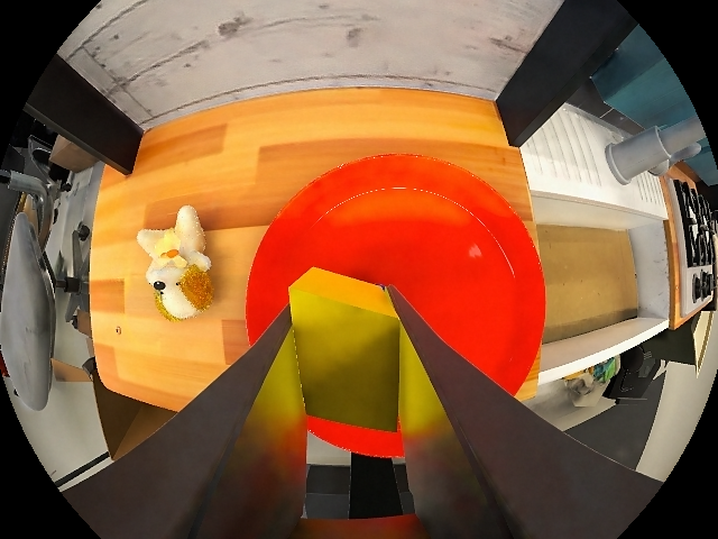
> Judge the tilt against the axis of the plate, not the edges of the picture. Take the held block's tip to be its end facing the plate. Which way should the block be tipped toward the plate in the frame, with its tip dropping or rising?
dropping

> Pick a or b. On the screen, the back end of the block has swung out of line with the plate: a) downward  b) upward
a

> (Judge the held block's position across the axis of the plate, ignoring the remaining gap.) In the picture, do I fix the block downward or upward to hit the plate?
Fix it upward in the picture.

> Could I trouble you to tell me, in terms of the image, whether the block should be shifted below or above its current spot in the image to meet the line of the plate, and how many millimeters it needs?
Above, 1.0 mm

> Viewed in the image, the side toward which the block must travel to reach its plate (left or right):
Right

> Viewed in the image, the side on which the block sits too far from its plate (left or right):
Left
